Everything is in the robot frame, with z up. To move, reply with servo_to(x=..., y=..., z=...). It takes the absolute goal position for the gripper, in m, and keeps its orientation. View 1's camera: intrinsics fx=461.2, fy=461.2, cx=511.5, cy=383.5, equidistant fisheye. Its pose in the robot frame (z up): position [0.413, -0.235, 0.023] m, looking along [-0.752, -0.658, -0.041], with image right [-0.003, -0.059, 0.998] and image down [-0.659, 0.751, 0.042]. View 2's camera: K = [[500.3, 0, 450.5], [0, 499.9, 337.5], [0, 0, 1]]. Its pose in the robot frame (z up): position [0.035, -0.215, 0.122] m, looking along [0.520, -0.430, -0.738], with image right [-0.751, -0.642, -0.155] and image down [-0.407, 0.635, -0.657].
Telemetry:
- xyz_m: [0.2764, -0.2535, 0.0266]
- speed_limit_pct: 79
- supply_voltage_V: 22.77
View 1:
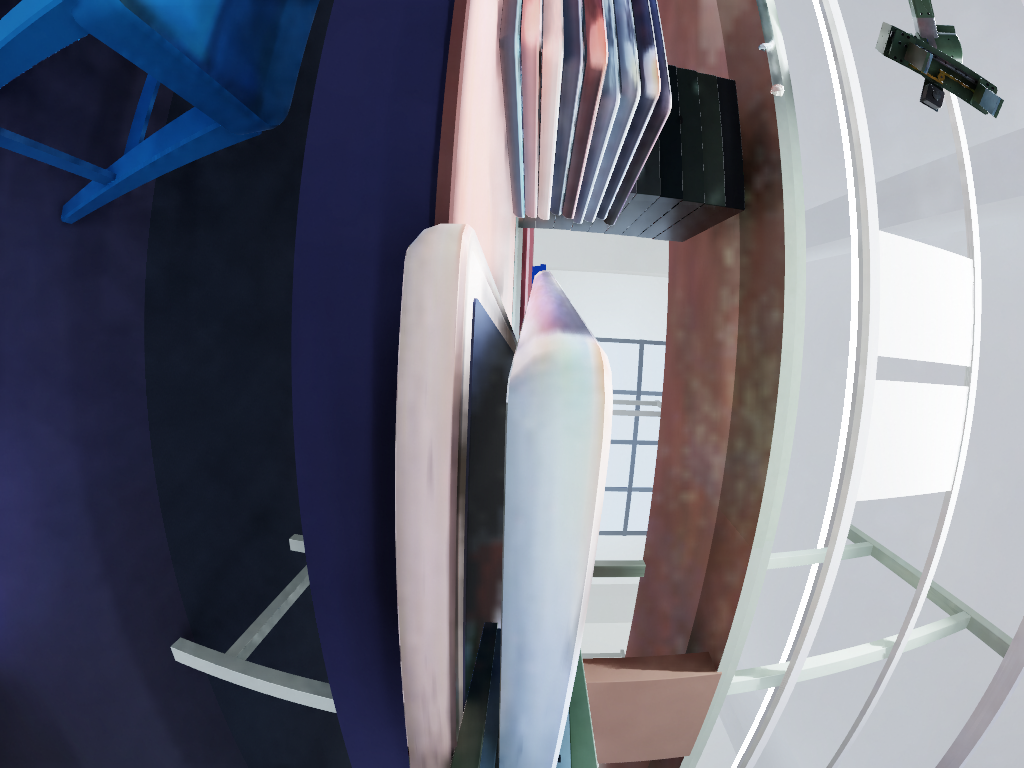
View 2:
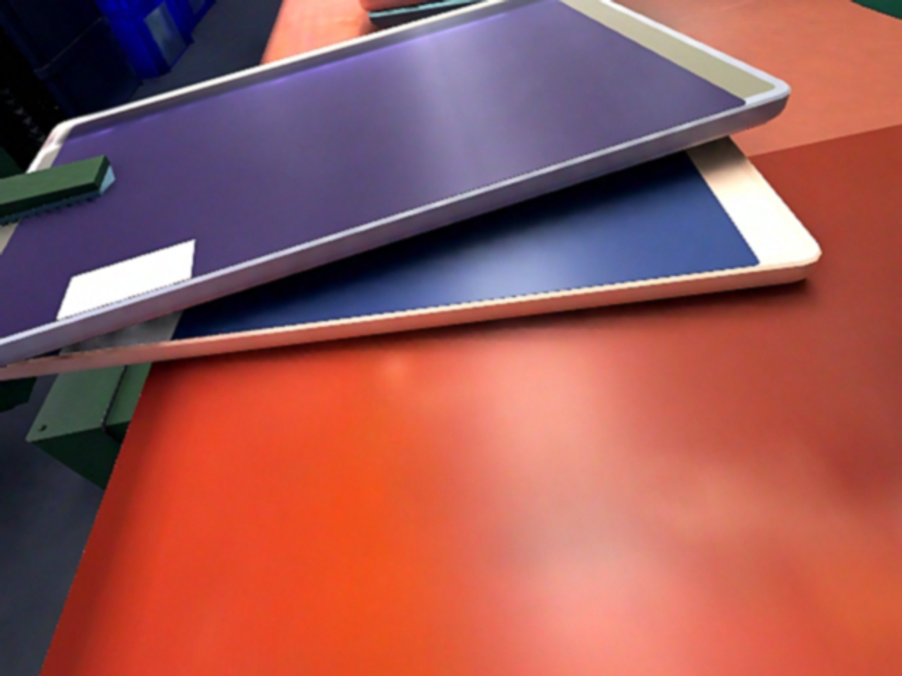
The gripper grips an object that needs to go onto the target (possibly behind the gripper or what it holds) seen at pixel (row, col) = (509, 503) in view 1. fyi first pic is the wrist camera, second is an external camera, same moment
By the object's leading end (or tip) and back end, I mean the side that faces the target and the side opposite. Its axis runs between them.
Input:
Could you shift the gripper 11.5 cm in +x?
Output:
servo_to(x=0.3914, y=-0.2535, z=0.0266)
